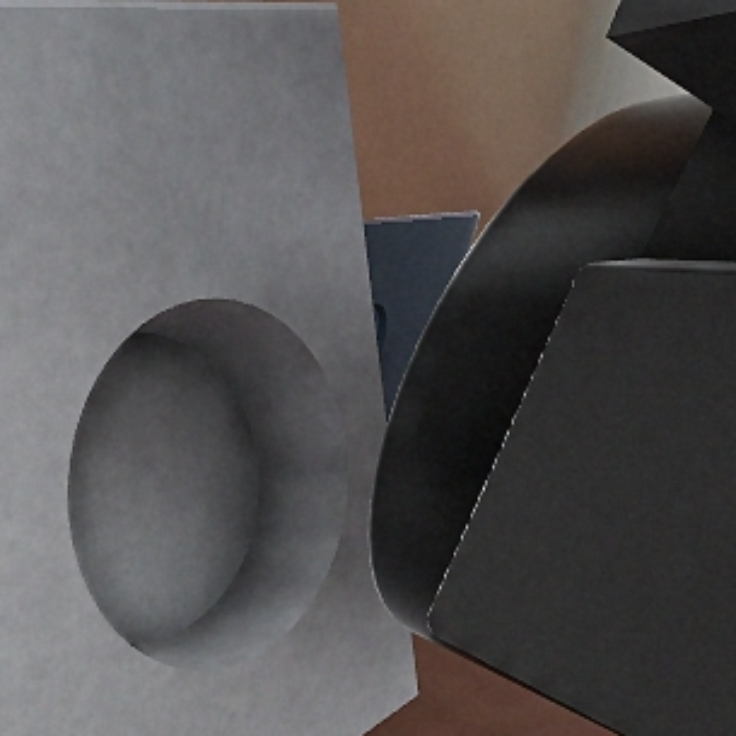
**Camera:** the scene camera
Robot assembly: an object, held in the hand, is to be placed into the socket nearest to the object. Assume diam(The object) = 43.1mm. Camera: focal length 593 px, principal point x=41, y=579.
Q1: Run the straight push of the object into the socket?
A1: No. Tilt the object's tail end 17 degrees toward the top of the picture, pivoting on its leading end. Shift the object 6.1 mm toward the bottom of the picture and 10.1 mm nearer to the camera. Then slide it straight in.
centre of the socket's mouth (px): x=226, y=492
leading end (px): x=540, y=414
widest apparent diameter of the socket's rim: 374 px
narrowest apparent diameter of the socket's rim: 279 px
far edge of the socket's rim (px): x=348, y=482
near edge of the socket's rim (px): x=67, y=505
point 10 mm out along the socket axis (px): x=294, y=492
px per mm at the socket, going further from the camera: 6.2
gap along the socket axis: 27.2 mm
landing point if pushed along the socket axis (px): x=286, y=439
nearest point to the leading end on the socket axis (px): x=469, y=491
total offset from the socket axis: 11.8 mm
